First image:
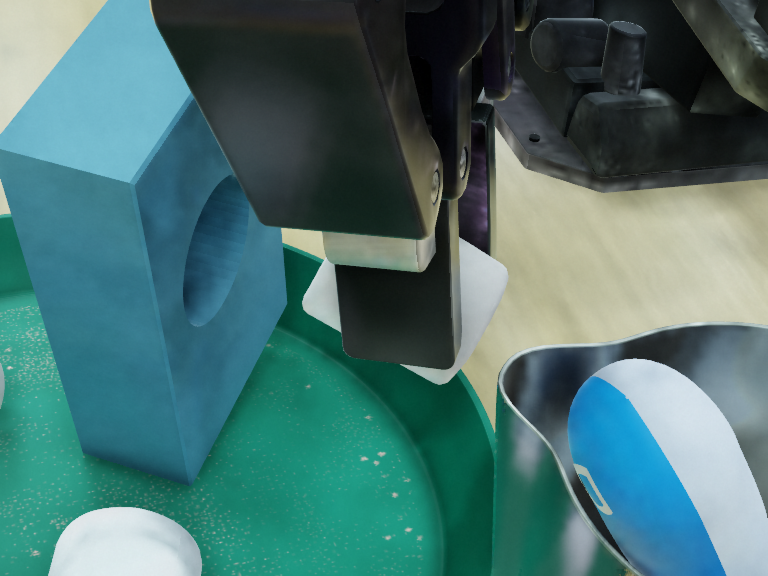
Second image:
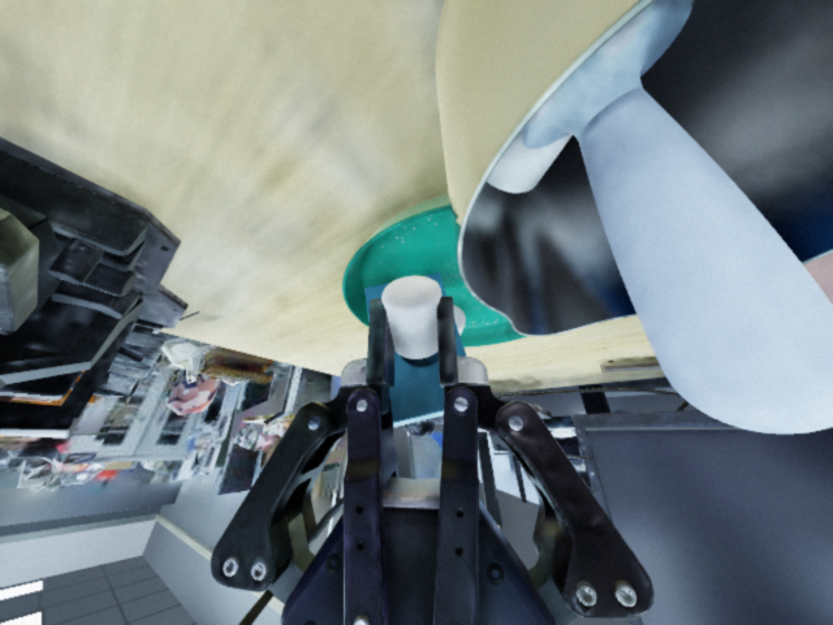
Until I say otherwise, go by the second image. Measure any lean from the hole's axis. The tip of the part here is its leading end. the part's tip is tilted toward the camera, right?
yes
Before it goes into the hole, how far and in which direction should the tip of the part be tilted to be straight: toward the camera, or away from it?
22° away from the camera
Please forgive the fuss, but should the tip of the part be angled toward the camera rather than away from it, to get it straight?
No
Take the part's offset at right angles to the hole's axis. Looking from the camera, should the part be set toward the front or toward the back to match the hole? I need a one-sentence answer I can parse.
It should be set toward the back.
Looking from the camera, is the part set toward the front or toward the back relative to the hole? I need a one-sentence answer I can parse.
It is set toward the front.
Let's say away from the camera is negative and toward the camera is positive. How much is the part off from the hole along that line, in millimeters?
+8.1 mm
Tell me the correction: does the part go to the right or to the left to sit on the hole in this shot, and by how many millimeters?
To the right, 1.8 millimeters
